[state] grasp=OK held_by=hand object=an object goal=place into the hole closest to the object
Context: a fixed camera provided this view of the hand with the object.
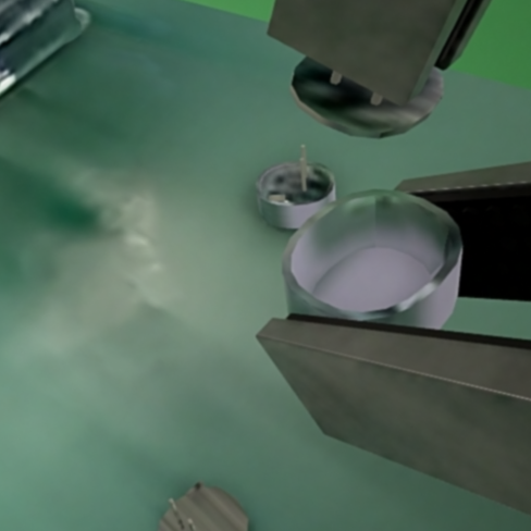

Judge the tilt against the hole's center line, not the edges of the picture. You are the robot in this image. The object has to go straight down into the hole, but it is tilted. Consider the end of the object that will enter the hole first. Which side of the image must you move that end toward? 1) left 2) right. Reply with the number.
2
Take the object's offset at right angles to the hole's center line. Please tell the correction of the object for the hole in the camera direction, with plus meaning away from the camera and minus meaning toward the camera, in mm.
-16.3 mm
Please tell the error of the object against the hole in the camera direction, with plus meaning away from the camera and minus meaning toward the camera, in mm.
+16.3 mm
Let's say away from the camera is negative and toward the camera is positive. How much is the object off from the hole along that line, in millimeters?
-16.3 mm
